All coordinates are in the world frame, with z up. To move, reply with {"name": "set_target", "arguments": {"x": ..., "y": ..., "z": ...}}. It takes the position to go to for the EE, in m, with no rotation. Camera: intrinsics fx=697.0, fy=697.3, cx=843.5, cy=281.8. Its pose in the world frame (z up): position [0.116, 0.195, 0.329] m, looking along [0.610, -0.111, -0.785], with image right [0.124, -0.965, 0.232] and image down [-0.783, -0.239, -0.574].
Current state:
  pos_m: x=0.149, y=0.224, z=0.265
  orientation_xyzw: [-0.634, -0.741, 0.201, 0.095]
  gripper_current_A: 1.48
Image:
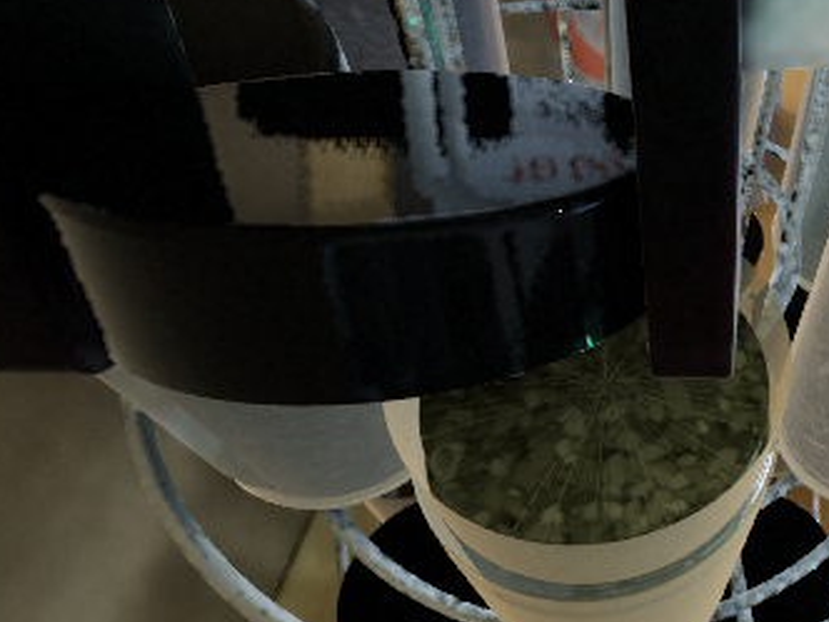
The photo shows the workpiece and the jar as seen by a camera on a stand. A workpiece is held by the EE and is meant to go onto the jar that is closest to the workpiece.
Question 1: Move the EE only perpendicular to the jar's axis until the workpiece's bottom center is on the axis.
{"name": "set_target", "arguments": {"x": 0.147, "y": 0.208, "z": 0.265}}
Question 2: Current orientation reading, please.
[-0.634, -0.741, 0.201, 0.095]
